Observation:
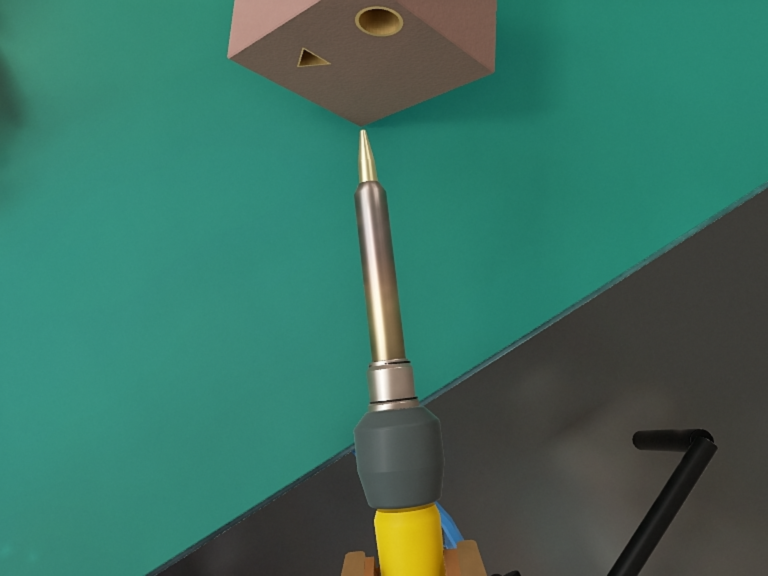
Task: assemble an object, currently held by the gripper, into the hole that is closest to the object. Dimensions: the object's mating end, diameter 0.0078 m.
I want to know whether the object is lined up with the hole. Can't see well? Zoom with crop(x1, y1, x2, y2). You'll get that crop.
crop(200, 0, 530, 330)
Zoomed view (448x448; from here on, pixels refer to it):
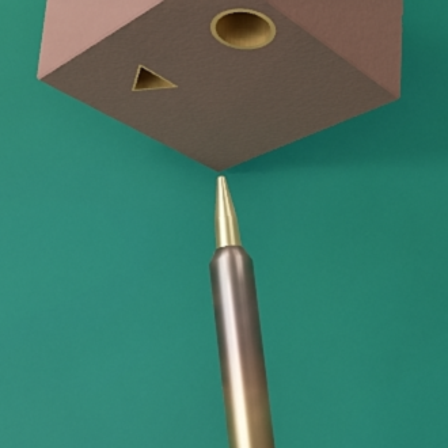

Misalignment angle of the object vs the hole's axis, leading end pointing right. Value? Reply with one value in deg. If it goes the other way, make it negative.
-10

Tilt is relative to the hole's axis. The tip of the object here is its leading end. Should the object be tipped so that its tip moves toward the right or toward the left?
Its tip should move toward the right.

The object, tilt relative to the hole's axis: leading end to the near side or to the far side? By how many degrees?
near side, 3 degrees

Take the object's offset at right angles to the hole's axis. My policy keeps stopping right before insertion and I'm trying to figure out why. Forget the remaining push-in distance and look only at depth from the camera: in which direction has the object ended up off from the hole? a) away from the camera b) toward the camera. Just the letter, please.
b

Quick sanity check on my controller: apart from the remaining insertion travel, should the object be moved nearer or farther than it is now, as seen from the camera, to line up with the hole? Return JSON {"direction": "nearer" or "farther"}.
{"direction": "farther"}

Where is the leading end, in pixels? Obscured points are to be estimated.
(220, 175)

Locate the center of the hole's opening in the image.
(243, 29)

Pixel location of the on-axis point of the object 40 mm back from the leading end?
(246, 396)

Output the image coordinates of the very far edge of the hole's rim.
(241, 46)

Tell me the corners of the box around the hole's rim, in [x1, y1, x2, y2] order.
[215, 11, 270, 46]

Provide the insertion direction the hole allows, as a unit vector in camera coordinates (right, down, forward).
[0.06, -0.97, 0.22]

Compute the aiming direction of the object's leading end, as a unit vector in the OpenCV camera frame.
[-0.11, -0.98, 0.15]

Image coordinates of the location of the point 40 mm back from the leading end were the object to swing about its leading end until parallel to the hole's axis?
(203, 394)

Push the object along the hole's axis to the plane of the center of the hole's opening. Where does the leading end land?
(234, 4)

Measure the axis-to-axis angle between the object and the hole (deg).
11 degrees
